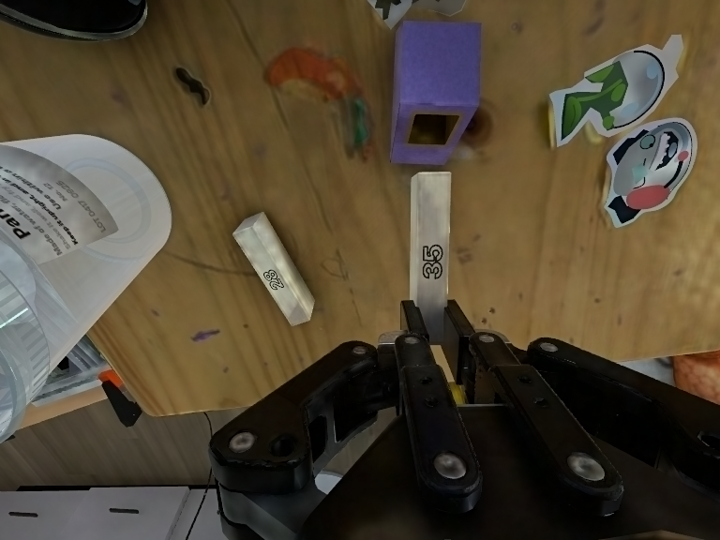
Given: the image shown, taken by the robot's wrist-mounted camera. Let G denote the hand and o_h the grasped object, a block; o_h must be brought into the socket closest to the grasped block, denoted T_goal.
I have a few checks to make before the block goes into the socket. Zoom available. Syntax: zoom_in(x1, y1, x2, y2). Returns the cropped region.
zoom_in(250, 30, 630, 410)
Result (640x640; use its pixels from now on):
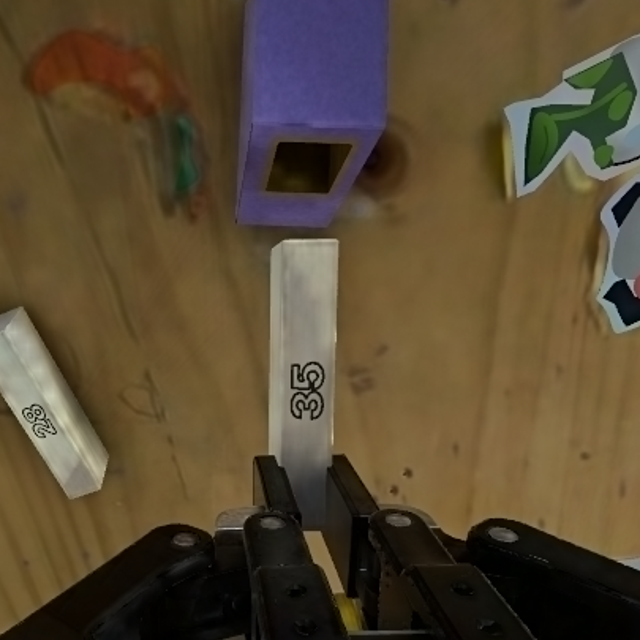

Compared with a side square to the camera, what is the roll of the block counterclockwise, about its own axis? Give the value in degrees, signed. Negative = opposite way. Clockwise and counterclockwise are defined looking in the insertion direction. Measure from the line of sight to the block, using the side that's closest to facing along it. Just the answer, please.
-9

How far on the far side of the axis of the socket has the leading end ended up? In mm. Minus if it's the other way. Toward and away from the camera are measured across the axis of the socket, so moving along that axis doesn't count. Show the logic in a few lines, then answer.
Leading end at (302,243), socket at (305,169)
Gap along the axis ≈ 18.1 mm
Pushed straight in, it lands at (304,176)
Its miss has a component of 7.0 px farther from the camera
Scale that way ≈ 1.74 px/mm
Offset = 7.0 / 1.74 = 4.0 mm
So: 4.0

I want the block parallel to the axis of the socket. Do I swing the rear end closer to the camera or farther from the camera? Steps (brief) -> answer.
If it were straight, the block would be seen about 71° from end-on
It's seen about 85° from end-on
Its rear end leans 85 - 71 = 14° farther from the camera, so its leading end points closer to the camera
So: Closer

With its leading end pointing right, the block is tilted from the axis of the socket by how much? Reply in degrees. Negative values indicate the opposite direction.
-1
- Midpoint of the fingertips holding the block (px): (297,488)
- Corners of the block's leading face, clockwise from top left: (270,247), (282,239), (339,238), (320,247)
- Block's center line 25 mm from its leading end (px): (300,338)
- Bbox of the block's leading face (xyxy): [270, 238, 339, 247]
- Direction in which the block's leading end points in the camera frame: [-0.01, -0.99, -0.17]
